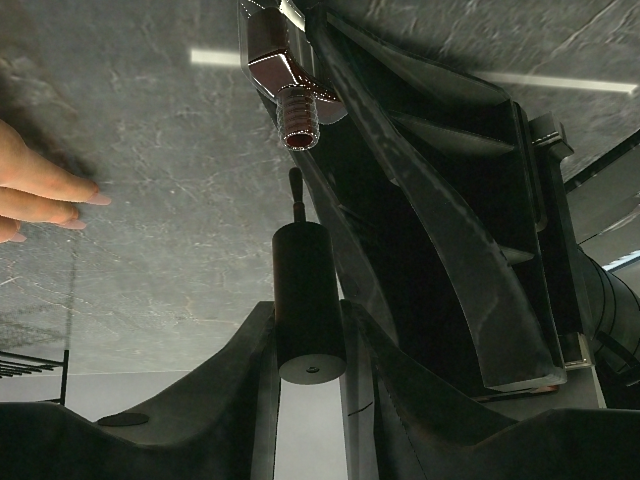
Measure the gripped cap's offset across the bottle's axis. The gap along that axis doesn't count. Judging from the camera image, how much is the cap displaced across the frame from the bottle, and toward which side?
1.9 mm toward the left

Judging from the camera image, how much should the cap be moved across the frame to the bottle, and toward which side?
1.9 mm toward the right

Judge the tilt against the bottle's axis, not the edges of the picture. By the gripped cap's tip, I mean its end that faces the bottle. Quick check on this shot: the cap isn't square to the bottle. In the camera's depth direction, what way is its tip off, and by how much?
Away from the camera, 17.5°

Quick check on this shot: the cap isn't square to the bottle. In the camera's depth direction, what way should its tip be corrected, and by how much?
Toward the camera, 17.5°
